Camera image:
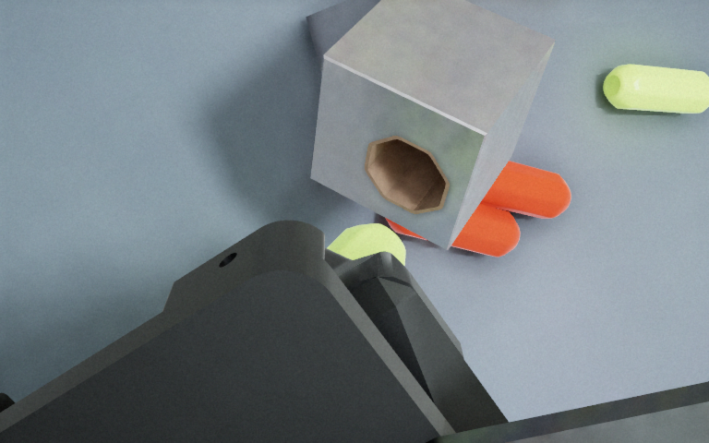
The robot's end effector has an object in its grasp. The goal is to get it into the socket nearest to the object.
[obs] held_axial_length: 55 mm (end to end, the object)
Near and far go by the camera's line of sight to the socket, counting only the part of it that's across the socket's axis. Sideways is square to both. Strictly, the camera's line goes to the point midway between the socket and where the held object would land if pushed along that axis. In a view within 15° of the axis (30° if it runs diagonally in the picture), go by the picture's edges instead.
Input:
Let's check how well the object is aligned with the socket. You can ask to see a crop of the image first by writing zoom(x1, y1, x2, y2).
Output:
zoom(250, 90, 480, 320)
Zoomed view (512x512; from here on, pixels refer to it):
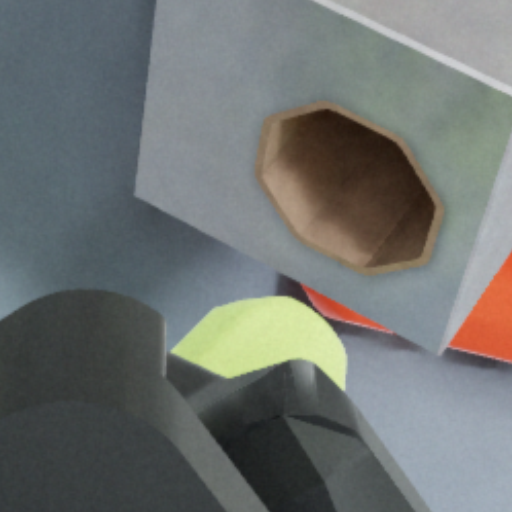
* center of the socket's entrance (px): (346,191)
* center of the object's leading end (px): (308,332)
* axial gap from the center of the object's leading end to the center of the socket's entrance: 13.1 mm
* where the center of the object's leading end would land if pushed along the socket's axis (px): (363,260)
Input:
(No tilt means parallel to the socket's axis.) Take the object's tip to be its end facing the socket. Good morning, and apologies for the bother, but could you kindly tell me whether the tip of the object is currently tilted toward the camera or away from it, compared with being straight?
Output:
Toward
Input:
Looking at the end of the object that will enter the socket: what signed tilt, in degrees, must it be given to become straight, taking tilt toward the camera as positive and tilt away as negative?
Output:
-13°
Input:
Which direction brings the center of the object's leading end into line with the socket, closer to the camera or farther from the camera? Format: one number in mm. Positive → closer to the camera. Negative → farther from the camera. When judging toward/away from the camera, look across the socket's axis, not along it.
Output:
7.8
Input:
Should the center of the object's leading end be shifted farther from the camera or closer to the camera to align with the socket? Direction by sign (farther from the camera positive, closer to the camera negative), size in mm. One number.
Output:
-7.8
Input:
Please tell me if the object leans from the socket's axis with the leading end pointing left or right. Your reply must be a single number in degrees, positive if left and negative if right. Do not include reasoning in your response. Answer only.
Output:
-6
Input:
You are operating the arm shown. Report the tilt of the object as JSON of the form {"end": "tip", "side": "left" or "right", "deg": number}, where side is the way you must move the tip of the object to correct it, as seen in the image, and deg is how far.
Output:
{"end": "tip", "side": "left", "deg": 6}
